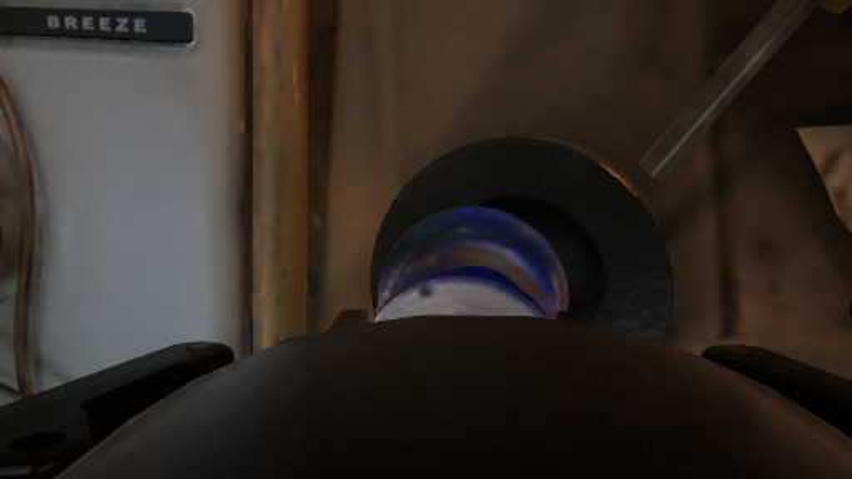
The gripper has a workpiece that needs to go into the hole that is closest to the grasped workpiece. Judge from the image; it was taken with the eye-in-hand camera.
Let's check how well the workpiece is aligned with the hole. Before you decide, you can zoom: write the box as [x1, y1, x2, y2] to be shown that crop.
[300, 79, 700, 479]
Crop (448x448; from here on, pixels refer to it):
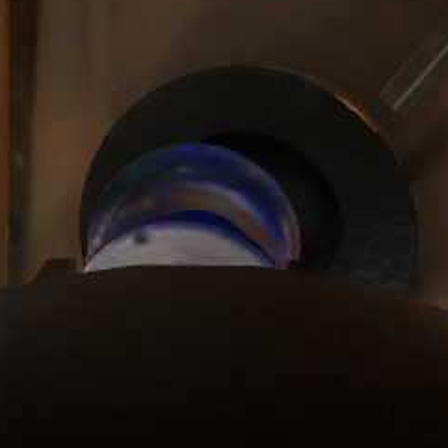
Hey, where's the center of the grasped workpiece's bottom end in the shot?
(189, 251)
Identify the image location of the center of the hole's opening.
(236, 237)
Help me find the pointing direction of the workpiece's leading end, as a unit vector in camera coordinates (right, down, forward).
[0.07, -0.26, 0.96]
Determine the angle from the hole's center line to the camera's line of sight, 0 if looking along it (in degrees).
16°
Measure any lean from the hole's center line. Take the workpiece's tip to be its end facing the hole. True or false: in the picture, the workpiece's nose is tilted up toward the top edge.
True
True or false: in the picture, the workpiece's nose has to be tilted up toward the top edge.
False
